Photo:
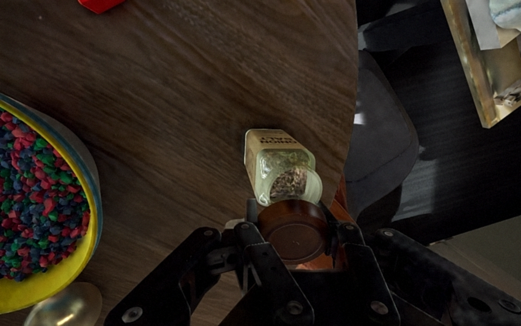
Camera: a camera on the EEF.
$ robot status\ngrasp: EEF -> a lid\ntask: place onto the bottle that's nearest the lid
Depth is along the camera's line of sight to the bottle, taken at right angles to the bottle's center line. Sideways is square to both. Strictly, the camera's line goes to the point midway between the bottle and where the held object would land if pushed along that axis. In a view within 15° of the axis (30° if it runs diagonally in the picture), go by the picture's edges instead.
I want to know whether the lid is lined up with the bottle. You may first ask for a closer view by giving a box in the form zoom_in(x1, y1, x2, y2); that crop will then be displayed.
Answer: zoom_in(190, 110, 370, 290)
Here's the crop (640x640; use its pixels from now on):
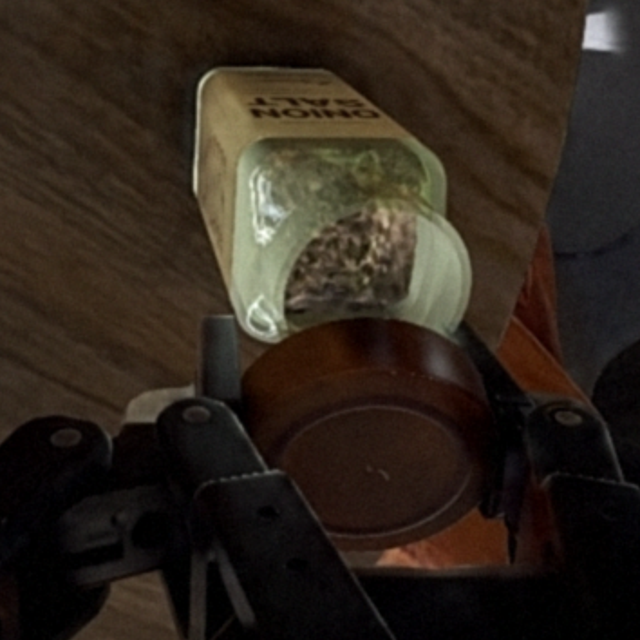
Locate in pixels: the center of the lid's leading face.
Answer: x=357, y=414
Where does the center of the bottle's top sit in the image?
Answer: x=374, y=295
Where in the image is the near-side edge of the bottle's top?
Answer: x=328, y=213
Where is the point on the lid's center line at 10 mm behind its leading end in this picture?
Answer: x=366, y=460
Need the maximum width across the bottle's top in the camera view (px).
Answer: 208
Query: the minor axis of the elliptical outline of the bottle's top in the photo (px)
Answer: 174
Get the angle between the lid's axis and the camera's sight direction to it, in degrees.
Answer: 48
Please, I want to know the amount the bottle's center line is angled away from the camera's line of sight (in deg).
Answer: 33
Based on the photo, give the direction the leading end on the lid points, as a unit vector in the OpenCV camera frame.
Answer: [-0.04, -0.53, 0.85]
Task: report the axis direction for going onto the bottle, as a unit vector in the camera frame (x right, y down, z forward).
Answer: [-0.18, -0.34, 0.92]
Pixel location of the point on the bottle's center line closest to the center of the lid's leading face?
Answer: x=399, y=332
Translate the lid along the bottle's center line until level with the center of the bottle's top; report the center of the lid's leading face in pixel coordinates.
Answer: x=335, y=371
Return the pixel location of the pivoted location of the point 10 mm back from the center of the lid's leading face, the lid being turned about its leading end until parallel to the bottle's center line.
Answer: x=375, y=450
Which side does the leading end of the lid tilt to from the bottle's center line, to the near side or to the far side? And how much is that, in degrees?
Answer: 6° to the near side
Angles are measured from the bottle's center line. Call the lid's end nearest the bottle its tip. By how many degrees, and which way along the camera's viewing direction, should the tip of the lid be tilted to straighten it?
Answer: 6° away from the camera
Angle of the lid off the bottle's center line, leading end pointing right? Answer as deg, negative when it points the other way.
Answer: 12
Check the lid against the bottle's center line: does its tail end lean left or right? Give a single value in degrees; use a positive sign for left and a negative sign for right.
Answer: 12
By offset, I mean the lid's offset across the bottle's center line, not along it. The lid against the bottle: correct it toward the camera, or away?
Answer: toward the camera
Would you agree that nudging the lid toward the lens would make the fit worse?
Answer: No
